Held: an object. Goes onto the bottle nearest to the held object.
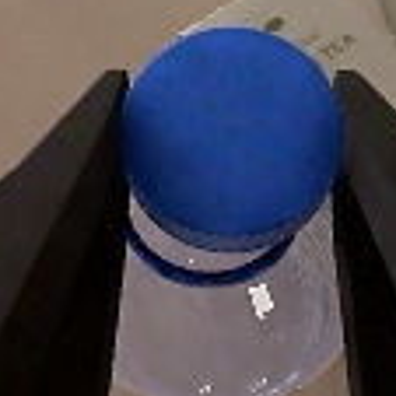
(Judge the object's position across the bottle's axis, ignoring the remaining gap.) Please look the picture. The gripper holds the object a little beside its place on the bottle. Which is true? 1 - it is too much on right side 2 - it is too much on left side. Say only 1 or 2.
1
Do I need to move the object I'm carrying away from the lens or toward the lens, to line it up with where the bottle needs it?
I need to move it toward the lens.
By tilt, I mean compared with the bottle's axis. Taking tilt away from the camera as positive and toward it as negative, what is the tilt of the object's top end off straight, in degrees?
-5°
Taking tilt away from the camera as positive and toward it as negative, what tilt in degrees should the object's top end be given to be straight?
+5°
